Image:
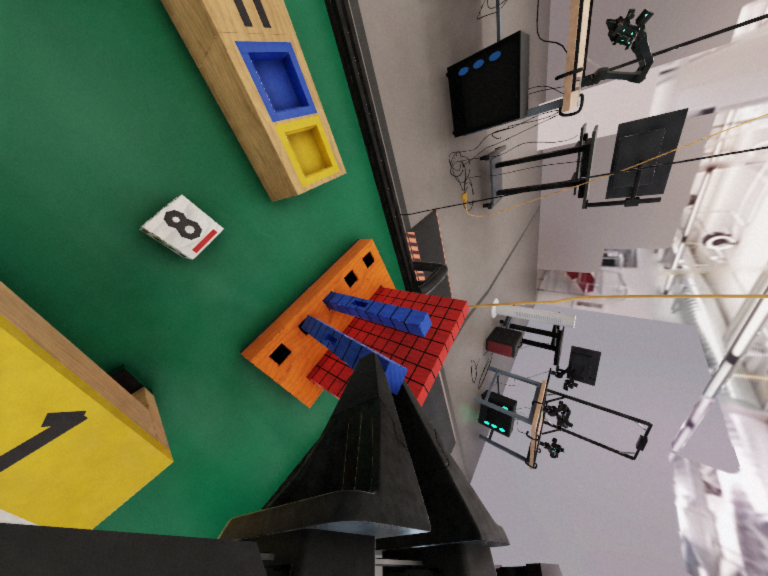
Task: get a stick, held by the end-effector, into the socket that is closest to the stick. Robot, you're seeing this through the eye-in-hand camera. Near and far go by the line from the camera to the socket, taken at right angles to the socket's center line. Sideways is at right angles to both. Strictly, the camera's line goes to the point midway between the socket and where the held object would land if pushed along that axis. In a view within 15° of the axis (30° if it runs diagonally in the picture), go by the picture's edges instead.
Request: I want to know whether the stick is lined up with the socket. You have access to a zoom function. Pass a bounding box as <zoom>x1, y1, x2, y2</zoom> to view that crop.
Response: <zoom>280, 280, 380, 380</zoom>
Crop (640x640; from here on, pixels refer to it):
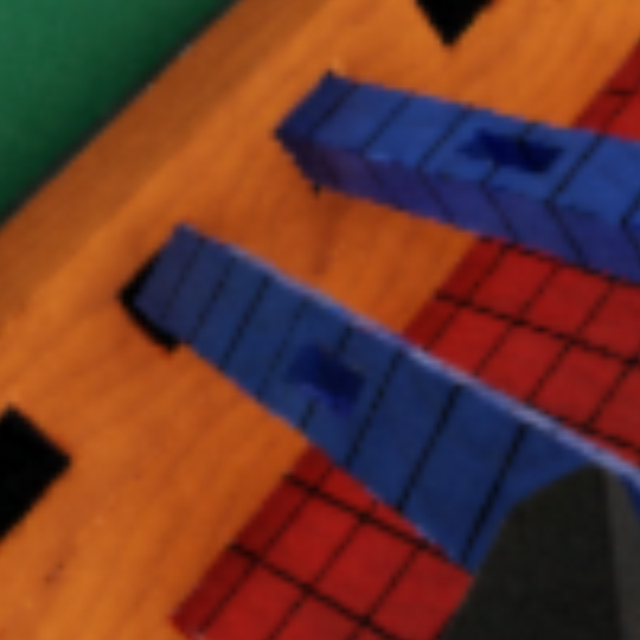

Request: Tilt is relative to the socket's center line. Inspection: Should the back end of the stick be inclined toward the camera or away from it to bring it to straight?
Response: The back end should be inclined 15.3° away from the camera.

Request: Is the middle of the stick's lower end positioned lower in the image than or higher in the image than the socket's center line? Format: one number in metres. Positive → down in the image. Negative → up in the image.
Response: -0.0024

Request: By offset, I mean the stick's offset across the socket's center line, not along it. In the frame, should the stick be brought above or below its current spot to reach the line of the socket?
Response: Below

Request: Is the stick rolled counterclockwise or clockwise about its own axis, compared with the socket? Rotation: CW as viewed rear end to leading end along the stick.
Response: Counterclockwise

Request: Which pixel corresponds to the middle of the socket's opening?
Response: (180, 290)

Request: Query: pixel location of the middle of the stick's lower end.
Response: (195, 279)

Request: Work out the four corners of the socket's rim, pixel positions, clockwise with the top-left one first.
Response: (188, 218), (243, 284), (173, 362), (113, 297)

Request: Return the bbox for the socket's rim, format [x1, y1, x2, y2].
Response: [113, 218, 243, 362]

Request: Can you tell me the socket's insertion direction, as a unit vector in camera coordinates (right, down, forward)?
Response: [-0.76, -0.12, 0.64]

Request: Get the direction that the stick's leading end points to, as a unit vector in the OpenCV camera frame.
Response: [-0.56, -0.07, 0.83]

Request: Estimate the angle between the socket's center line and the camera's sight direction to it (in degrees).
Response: 35.4°

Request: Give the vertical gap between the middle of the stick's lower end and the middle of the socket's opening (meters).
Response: 0.0047 m

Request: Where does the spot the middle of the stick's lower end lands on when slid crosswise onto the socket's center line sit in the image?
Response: (197, 297)
